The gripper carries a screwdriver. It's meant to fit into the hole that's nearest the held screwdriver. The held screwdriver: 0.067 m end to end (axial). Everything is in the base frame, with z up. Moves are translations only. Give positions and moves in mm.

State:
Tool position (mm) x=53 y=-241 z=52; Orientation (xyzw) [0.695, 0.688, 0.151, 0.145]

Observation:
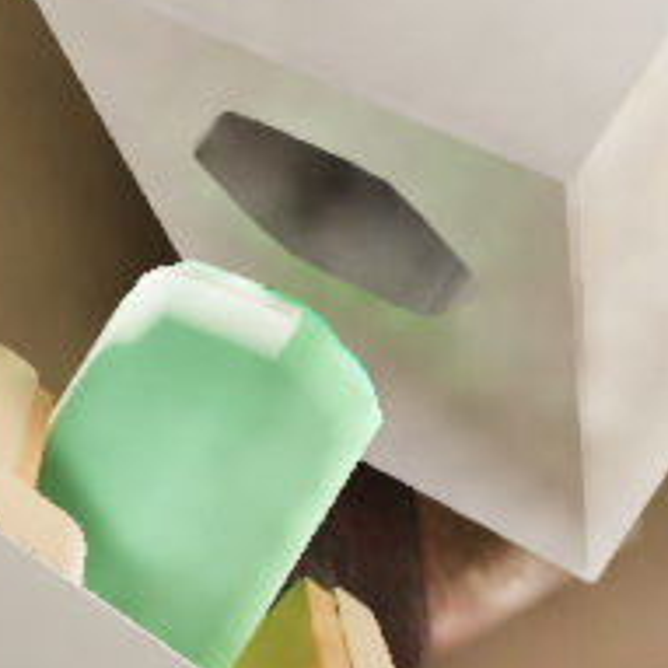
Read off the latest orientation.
[0.695, 0.688, 0.151, 0.145]
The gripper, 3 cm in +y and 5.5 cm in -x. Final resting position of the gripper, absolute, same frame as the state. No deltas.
x=-2 y=-211 z=52
